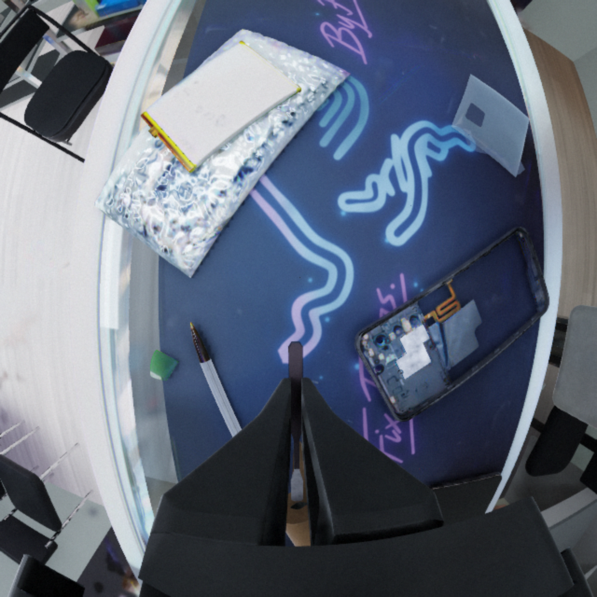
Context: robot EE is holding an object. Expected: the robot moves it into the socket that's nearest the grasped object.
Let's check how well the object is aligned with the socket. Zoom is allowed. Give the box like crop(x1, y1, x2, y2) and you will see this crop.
crop(240, 440, 340, 540)
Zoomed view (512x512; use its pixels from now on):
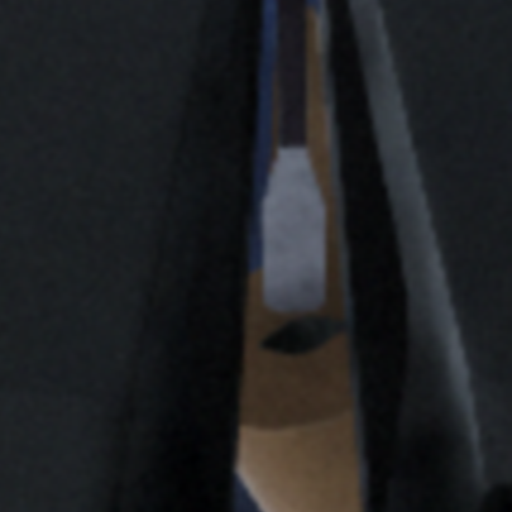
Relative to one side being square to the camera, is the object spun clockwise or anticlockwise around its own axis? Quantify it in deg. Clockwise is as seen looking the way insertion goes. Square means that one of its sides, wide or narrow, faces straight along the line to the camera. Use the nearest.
Unclear from this view: probably between 10 degrees clockwise and 19 degrees anticlockwise. I'd look again from closer, or from another side.
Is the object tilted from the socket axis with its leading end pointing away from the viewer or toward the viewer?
Away
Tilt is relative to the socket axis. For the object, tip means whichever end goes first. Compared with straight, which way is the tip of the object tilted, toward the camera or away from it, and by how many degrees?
Away from the camera, 10°
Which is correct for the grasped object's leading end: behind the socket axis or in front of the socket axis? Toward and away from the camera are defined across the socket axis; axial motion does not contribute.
Behind
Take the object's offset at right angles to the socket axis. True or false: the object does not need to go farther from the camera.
True
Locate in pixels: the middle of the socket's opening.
[303, 335]
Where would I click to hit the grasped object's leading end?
[294, 311]
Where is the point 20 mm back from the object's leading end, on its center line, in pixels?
[293, 180]
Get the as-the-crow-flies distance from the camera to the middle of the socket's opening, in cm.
16.3 cm
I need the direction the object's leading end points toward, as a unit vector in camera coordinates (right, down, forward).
[0.00, 0.98, 0.17]
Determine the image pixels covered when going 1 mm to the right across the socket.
9.8
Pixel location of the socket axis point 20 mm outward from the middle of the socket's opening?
[234, 204]
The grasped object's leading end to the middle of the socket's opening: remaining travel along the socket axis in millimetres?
1.8 mm
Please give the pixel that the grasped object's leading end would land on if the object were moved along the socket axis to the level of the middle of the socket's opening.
[300, 321]
